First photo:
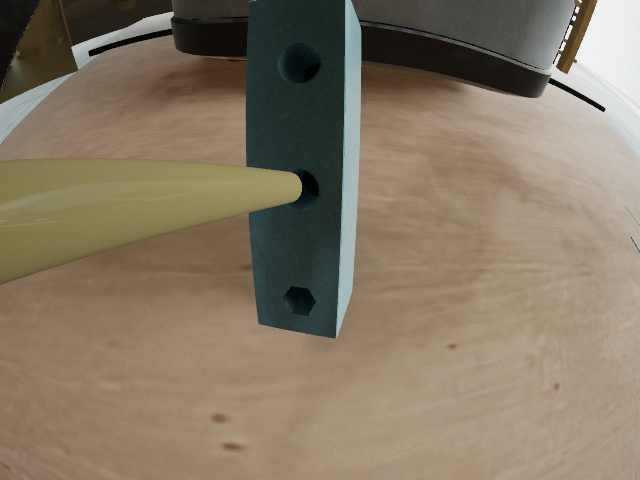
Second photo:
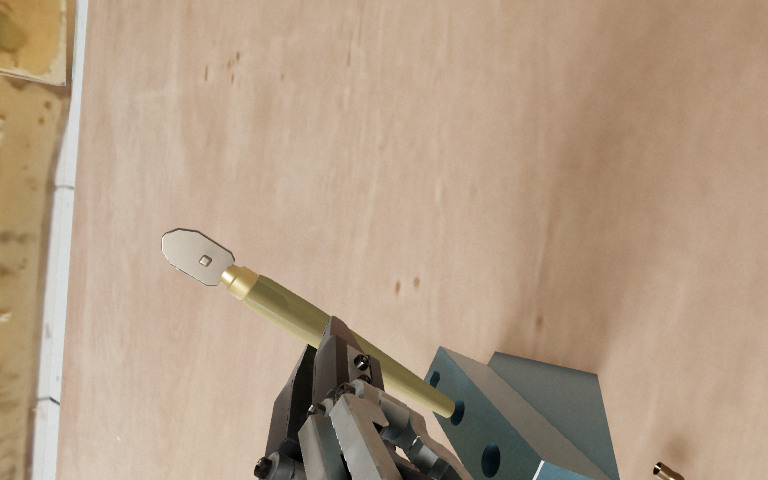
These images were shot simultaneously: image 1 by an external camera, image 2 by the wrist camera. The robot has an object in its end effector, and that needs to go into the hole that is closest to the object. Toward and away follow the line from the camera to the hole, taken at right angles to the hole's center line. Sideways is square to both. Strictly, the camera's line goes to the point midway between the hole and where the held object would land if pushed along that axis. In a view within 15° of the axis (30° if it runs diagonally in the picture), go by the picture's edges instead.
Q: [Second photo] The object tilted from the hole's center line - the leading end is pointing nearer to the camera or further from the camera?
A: Further
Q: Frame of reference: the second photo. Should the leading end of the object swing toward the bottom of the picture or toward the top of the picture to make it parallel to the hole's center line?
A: Up
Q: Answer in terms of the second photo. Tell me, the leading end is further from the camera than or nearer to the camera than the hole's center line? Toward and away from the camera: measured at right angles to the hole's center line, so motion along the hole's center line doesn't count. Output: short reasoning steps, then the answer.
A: The second photo: leading end at (448, 409), hole at (457, 412)
The first photo: leading end at (288, 187), hole at (297, 190)
Let g be the gap along the axis, d the offset away from the second photo's camera, and s the offset downward in the second photo
s ≈ 0.0 mm
In the second photo it looks 4.4 mm out along the axis: 0.87 g + 0.49 d = 4.4
In the first photo it looks -1.9 mm across the axis (down is positive): 0.99 d + 0.15 s = -1.9
Solving: g = 6.1 mm, d = -1.9 mm
So: Nearer
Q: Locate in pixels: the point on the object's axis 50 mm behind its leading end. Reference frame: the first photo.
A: (110, 203)
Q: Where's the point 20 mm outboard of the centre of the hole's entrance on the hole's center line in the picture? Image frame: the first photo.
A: (270, 204)
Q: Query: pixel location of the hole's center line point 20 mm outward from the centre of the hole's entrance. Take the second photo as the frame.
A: (422, 399)
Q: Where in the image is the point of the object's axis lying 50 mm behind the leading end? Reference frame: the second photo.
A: (371, 361)
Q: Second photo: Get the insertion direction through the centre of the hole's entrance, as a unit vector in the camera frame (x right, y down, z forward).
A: [0.89, 0.41, 0.19]
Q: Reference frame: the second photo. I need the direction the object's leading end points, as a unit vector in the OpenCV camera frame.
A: [0.76, 0.57, 0.31]
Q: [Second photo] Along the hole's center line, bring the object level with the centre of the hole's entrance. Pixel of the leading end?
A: (459, 413)
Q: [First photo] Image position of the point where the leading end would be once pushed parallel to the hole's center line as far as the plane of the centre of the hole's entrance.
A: (295, 184)
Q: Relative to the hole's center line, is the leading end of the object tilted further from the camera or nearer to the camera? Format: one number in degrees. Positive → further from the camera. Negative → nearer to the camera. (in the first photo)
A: -7
